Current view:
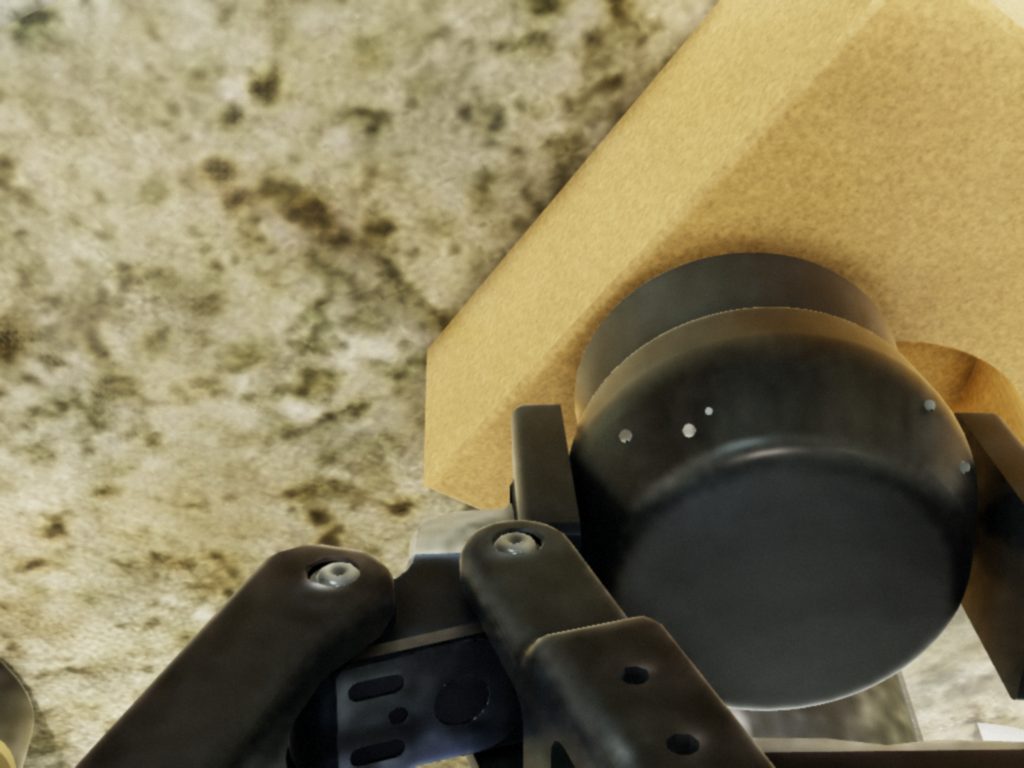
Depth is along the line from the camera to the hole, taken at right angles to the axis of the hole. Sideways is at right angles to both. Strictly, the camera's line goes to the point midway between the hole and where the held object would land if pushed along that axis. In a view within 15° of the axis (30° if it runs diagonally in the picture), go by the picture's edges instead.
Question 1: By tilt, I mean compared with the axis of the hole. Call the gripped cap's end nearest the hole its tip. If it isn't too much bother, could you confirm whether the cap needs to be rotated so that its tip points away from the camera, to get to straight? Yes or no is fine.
No
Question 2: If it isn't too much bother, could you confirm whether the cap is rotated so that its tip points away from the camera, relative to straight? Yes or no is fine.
Yes
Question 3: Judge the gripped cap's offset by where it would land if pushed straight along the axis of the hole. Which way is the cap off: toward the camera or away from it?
Toward the camera, 34.0 mm.
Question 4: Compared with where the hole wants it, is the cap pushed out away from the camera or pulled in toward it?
Pulled in
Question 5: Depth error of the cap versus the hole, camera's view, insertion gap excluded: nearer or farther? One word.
nearer
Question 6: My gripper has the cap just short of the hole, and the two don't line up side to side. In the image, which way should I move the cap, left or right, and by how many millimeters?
Right, 14.7 mm
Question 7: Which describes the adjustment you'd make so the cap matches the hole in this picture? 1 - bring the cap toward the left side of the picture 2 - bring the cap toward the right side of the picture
2
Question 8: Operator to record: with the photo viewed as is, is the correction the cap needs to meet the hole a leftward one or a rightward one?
Rightward
